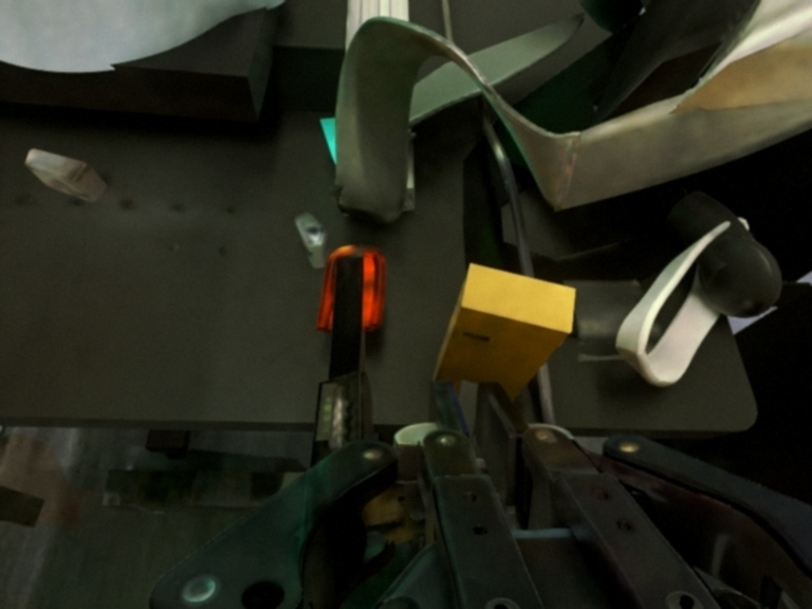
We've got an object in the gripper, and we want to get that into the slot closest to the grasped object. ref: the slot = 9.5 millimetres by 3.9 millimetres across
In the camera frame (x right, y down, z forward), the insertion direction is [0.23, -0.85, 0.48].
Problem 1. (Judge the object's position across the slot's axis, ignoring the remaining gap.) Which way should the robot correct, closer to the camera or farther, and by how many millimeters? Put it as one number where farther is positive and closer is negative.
-4 mm
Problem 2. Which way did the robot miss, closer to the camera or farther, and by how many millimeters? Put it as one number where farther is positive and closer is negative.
+4 mm
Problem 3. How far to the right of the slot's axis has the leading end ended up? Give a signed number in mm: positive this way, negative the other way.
2
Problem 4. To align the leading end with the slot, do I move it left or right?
Left
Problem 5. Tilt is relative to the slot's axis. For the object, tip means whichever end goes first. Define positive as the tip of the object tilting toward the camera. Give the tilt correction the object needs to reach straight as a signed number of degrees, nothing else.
-16
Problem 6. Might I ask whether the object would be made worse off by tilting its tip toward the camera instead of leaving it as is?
Yes
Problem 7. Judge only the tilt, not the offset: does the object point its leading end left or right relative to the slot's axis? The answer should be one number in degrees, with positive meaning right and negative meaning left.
1
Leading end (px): (472, 382)
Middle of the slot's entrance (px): (476, 336)
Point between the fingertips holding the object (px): (463, 410)
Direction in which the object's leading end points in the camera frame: [0.22, -0.95, 0.21]
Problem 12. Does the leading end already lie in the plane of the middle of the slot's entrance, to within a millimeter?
No
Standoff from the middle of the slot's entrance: 16 mm
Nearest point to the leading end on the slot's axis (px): (468, 377)
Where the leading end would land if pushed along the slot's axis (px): (479, 342)
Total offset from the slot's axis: 4 mm
